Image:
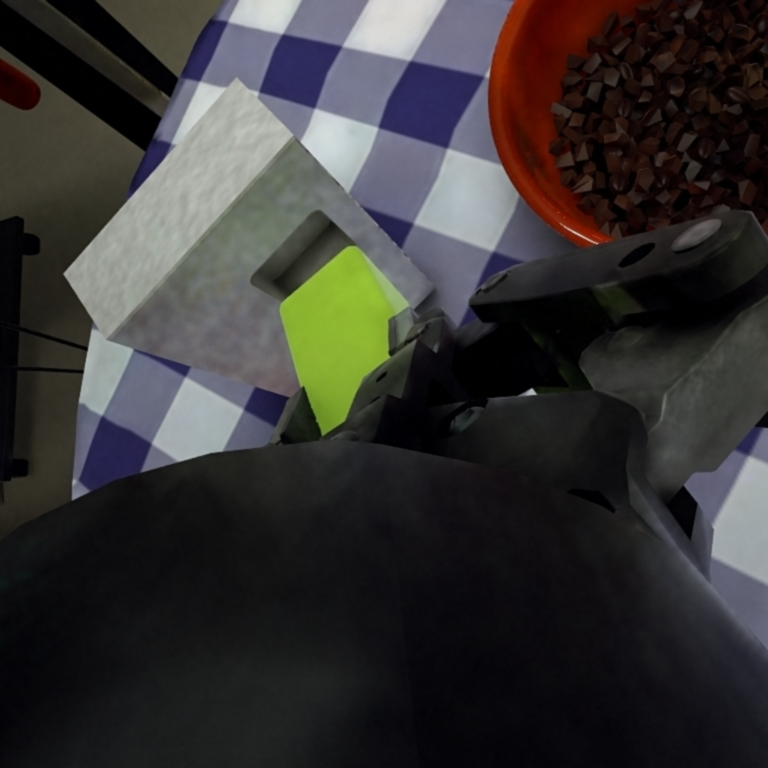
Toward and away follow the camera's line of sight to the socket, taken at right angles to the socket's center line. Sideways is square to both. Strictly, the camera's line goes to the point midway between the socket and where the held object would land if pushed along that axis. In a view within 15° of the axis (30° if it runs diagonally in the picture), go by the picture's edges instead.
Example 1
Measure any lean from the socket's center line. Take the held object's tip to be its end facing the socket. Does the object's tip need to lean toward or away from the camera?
It needs to lean toward the camera.
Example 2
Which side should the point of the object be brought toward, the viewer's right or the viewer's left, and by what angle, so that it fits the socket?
The viewer's left, 10°
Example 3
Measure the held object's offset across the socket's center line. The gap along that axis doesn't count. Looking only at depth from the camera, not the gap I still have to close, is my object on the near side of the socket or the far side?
It's on the near side.
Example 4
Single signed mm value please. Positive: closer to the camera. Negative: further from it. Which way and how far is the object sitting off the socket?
2.5
